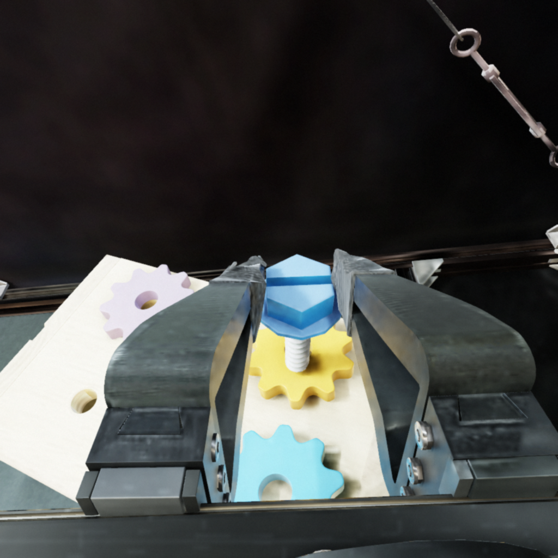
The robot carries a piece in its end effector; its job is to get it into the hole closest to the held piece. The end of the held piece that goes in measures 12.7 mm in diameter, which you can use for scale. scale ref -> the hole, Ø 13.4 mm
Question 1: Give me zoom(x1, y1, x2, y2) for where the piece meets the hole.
zoom(240, 300, 350, 410)
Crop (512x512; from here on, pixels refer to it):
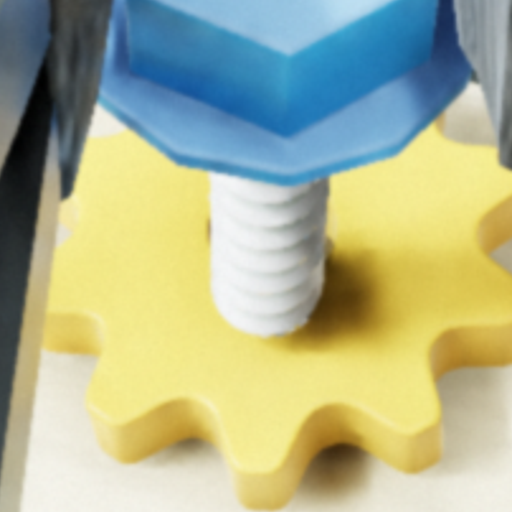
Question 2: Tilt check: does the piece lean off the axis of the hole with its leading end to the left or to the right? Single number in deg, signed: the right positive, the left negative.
-5.4
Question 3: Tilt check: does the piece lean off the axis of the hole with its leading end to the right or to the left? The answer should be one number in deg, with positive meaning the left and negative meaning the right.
5.4
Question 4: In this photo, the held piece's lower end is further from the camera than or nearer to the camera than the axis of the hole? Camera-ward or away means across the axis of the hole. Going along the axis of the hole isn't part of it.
nearer
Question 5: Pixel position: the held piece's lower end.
[267, 287]
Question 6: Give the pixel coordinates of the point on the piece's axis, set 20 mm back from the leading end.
[270, 180]
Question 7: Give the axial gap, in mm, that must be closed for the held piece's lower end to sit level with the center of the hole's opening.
1.7 mm
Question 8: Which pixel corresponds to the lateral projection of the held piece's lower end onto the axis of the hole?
[271, 218]
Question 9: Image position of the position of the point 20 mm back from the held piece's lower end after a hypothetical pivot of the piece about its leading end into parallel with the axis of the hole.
[249, 180]
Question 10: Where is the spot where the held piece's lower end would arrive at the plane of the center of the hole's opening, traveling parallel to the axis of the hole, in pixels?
[268, 295]
